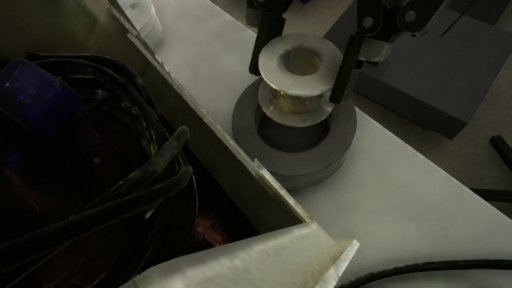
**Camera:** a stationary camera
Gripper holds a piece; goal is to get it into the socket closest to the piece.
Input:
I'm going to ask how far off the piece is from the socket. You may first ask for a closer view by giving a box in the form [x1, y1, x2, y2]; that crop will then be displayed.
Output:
[230, 0, 420, 190]
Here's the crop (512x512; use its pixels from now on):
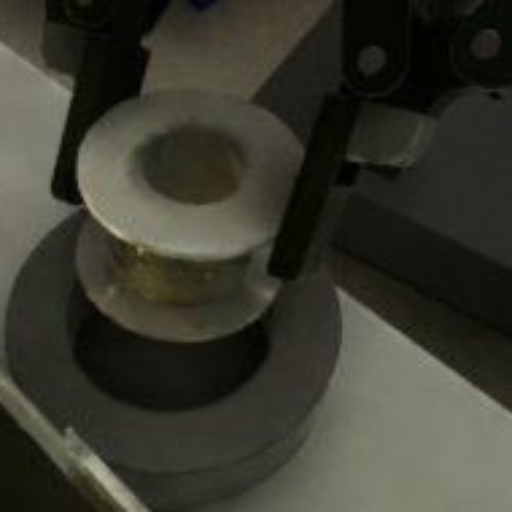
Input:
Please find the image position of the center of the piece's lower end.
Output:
(178,258)
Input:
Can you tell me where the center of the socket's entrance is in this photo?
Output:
(168,316)
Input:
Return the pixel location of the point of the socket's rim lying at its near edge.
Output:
(170,412)
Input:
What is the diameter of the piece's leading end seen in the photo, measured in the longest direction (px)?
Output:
206
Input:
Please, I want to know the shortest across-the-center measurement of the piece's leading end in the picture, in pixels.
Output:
156
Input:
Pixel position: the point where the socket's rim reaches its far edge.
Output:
(166,230)
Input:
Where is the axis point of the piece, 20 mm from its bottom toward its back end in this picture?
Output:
(187,201)
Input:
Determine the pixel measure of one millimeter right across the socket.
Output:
4.1
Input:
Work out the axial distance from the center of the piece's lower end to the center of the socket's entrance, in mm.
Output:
4.8
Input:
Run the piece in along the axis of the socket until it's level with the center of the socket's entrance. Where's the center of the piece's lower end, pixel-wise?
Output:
(178,269)
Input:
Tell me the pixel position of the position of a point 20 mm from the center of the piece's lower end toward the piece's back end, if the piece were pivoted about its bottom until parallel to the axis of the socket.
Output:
(177,209)
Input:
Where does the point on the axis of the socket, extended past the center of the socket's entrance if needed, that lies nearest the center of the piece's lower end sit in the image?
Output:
(168,306)
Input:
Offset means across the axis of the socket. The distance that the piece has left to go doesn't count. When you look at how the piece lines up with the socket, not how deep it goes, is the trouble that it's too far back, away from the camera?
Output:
Yes
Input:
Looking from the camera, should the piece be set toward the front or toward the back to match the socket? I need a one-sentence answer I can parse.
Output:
It should be set toward the front.
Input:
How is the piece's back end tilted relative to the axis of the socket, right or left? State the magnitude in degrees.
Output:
7° right
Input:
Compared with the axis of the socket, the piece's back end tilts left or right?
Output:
Right
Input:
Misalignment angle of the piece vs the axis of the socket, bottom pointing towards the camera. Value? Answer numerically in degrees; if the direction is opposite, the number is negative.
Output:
6
